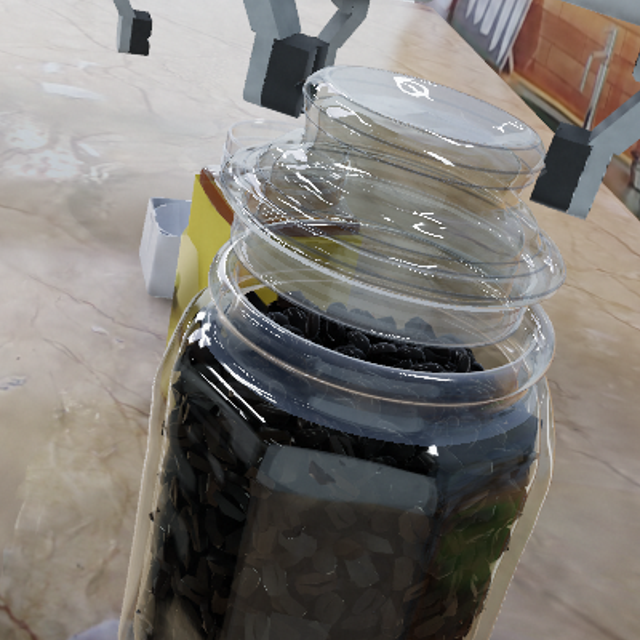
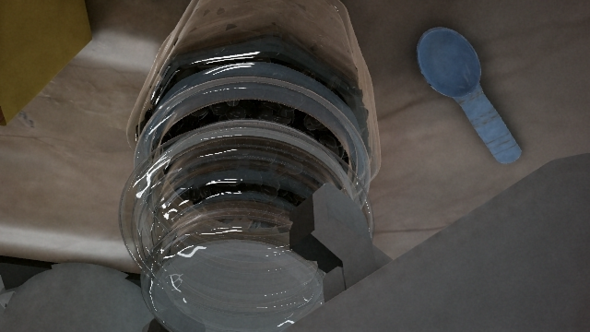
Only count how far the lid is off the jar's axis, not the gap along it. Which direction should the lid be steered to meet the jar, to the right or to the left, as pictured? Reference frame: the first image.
It should be steered to the right.

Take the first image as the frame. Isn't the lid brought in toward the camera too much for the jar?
Yes

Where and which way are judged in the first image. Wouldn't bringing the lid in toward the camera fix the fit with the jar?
No

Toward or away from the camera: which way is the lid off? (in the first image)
Toward the camera

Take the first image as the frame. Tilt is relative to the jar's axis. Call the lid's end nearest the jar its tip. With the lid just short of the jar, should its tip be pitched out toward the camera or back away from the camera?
Back away from the camera

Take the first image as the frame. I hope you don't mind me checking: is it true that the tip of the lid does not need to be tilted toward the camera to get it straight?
Yes

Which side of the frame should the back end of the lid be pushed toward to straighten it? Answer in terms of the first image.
Left

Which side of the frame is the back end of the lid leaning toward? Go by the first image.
Right
